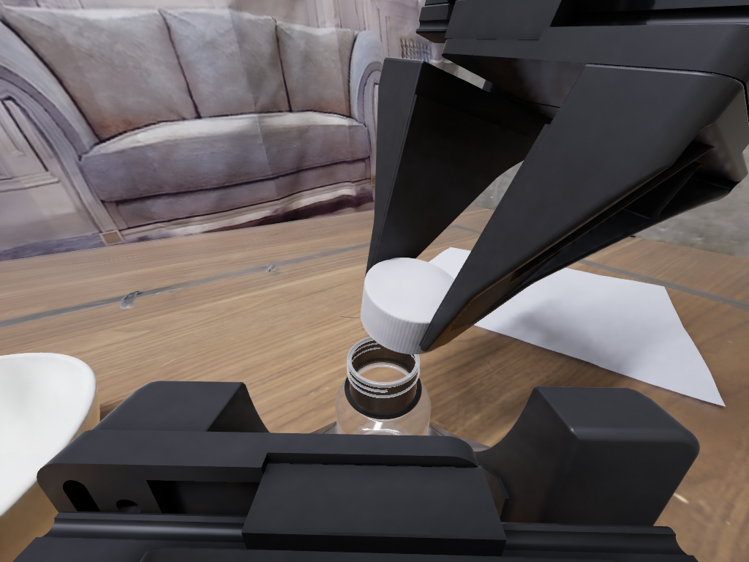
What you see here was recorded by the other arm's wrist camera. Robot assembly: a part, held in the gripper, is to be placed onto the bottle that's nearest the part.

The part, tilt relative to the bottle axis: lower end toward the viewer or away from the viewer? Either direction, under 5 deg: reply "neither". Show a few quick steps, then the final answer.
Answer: Lower end at [404, 319]
10 mm back along its center line: [409, 302]
If it were straight, that would be at [405, 298]
The difference has a component of 2.8 px toward the viewer
At about 1.28 px/mm, that's 2.8 / 1.28 = 2.2 mm
Its tail end leans asin(2.2 / 10) = 13° that way, so its lower end points away from the viewer
Answer: away

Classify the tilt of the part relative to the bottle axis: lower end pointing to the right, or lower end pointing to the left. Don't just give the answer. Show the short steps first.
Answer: Lower end at [404, 319]
10 mm back along its center line: [409, 302]
If it were straight, that would be at [405, 298]
The difference has a component of 3.5 px to the right
At about 2.56 px/mm, that's 3.5 / 2.56 = 1.4 mm
Its tail end leans asin(1.4 / 10) = 8° that way, so its lower end points to the left
Answer: left

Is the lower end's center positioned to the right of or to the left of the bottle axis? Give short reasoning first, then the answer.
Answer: Lower end at [404, 319], bottle at [383, 356]
Gap along the axis ≈ 20.4 mm
Pushed straight on, it lands at [403, 358]
Its miss has a component of 19.9 px to the right
Scale that way ≈ 2.24 px/mm
Offset = 19.9 / 2.24 = 8.9 mm
Answer: right
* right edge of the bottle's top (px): [420, 358]
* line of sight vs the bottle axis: 48 deg
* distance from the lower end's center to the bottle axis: 8.9 mm
